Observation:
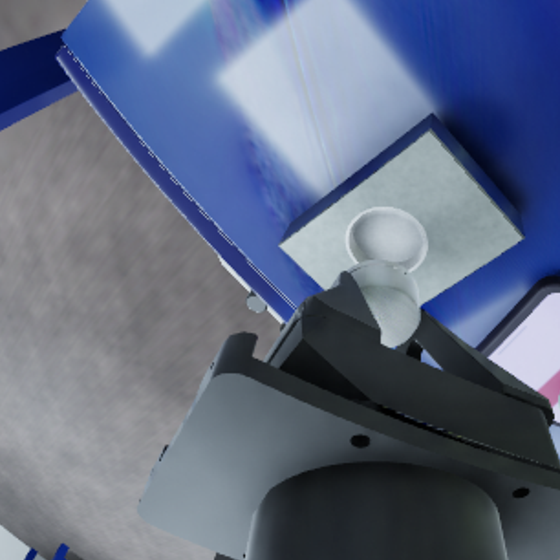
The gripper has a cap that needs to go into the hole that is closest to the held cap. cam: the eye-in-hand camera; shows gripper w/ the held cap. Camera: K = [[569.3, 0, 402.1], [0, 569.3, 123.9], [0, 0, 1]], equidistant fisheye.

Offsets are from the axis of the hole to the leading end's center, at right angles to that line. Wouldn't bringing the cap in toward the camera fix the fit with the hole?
Yes
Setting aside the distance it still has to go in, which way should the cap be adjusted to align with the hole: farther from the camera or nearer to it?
Nearer
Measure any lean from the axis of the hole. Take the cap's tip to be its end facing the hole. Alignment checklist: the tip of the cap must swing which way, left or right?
right
